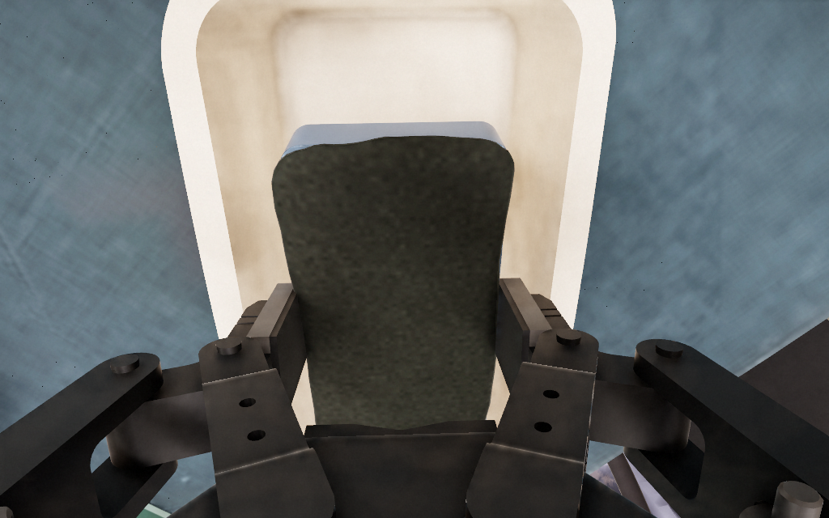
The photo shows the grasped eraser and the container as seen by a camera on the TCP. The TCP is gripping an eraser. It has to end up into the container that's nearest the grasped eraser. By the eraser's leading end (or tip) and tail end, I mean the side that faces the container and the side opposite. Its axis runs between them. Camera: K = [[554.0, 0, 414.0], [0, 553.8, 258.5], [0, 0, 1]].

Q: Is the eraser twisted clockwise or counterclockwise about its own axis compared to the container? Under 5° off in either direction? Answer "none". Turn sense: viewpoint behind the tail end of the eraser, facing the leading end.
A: none

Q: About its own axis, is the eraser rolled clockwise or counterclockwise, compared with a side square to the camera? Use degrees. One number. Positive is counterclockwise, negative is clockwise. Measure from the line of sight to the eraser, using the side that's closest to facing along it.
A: 0

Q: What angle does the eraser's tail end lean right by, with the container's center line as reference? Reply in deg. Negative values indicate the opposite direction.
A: 0

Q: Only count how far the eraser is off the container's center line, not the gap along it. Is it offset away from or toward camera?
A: Away

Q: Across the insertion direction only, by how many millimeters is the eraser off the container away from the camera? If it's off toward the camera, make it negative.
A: +5.5 mm

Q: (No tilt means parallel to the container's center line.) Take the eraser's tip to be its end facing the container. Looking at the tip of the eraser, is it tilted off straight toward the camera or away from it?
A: Toward
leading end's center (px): (399, 291)
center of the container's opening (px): (396, 264)
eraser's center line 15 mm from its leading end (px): (400, 322)
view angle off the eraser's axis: 37°
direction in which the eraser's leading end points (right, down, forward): [-0.04, -0.55, 0.84]
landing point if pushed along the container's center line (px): (399, 279)
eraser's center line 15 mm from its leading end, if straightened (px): (399, 319)
